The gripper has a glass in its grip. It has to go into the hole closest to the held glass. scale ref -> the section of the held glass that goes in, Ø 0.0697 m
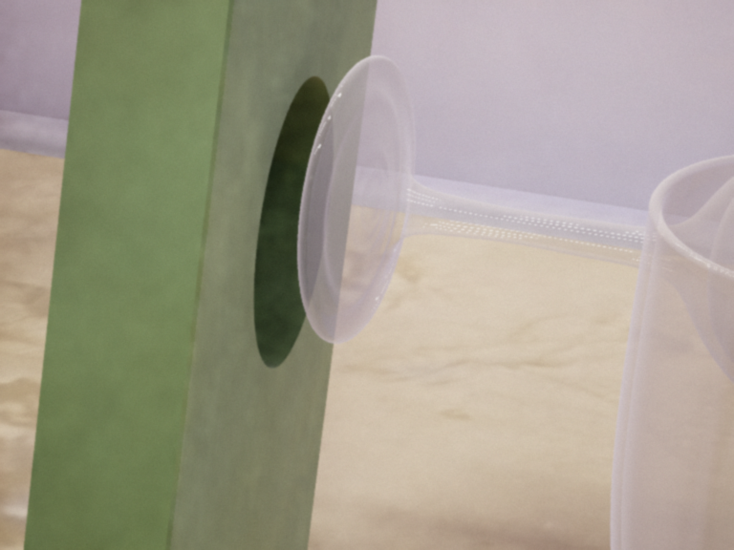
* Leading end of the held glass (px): [353, 199]
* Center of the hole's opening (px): [295, 222]
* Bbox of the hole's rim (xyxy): [254, 76, 333, 368]
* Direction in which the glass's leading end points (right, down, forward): [-0.93, -0.17, 0.33]
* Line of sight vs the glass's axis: 70 degrees
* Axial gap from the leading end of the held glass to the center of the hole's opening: 13.6 mm
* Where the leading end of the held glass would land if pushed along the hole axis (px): [299, 191]
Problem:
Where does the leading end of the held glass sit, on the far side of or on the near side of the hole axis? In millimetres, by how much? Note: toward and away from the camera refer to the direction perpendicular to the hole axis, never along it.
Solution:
1.8 mm to the near side
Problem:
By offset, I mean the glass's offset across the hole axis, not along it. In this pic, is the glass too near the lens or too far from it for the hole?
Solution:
Too near
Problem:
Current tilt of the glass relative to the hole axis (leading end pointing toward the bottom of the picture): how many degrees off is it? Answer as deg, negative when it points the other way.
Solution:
-1
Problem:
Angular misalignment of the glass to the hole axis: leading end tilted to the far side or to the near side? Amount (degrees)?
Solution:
9 degrees to the far side
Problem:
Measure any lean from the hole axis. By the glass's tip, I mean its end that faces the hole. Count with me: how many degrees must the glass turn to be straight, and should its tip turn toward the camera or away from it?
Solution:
9 degrees, toward the camera.
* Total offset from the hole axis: 7.9 mm
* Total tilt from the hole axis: 9 degrees
